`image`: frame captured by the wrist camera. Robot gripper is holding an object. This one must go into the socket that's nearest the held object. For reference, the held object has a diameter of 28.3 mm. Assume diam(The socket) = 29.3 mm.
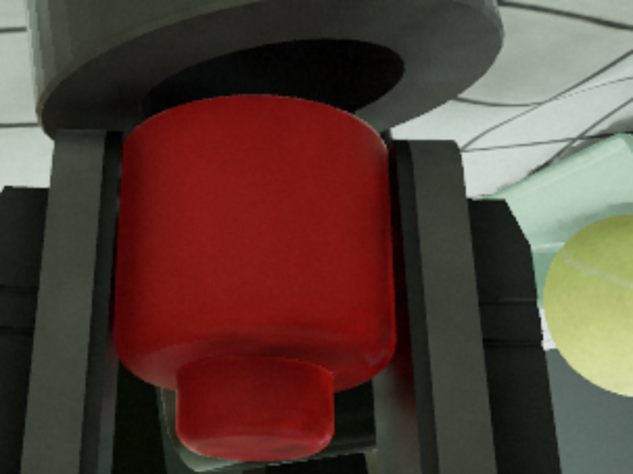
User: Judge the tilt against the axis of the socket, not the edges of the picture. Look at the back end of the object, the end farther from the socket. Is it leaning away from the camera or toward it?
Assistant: Toward it
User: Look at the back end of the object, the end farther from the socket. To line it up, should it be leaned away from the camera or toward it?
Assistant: Away
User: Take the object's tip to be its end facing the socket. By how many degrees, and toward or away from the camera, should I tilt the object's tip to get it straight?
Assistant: 9.8 degrees, toward the camera.
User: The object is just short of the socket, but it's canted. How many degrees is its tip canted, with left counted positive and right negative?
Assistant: -8.9°
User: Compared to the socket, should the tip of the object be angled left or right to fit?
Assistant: Left.
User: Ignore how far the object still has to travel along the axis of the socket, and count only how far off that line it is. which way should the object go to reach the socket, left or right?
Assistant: right
